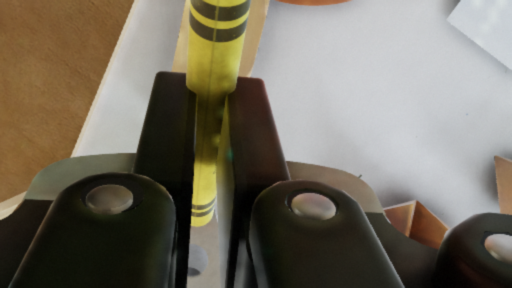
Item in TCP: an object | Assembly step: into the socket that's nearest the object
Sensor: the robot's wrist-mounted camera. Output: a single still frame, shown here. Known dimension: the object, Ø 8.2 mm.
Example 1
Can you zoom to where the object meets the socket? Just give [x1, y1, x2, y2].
[100, 78, 310, 288]
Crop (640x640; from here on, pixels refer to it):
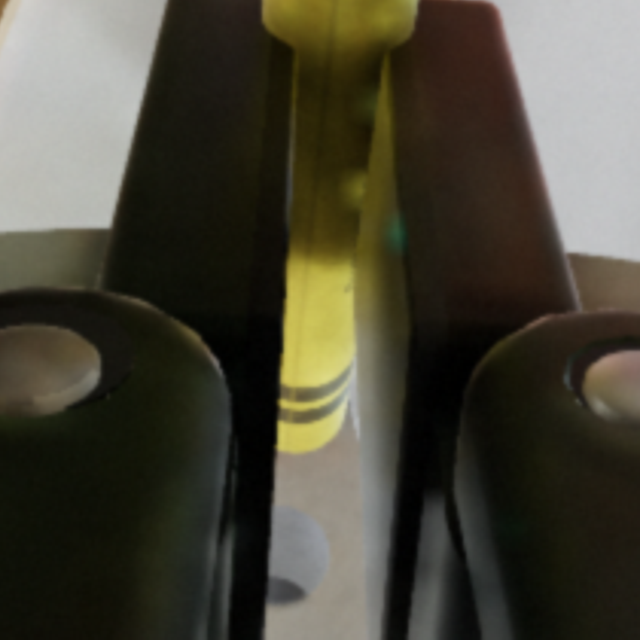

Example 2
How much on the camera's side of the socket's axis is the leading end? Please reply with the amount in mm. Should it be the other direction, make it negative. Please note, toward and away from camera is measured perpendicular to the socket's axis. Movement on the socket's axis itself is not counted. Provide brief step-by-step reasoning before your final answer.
Leading end at (294, 407), socket at (276, 554)
Gap along the axis ≈ 34.5 mm
Pushed straight in, it lands at (275, 574)
Its miss has a component of 19.6 px towards the camera
Scale that way ≈ 9.56 px/mm
Offset = 19.6 / 9.56 = 2.1 mm
Answer: +2.1

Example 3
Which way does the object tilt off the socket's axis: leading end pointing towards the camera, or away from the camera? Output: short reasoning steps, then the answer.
If it were straight, the object would be seen about 28° from end-on
It's seen about 24° from end-on
Its tail end leans 28 - 24 = 4° towards the camera, so its leading end points away from the camera
Answer: Away

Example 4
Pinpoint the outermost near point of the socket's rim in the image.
(271, 605)

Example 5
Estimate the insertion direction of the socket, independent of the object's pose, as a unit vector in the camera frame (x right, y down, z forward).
[-0.15, 0.58, 0.80]

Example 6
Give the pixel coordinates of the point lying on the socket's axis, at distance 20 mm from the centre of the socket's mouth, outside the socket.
(287, 464)

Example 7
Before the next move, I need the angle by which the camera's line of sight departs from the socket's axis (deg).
23

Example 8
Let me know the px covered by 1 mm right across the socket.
10.1

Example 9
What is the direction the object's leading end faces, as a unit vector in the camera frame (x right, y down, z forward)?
[-0.14, 0.52, 0.84]

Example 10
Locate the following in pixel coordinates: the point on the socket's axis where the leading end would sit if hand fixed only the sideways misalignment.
(296, 385)
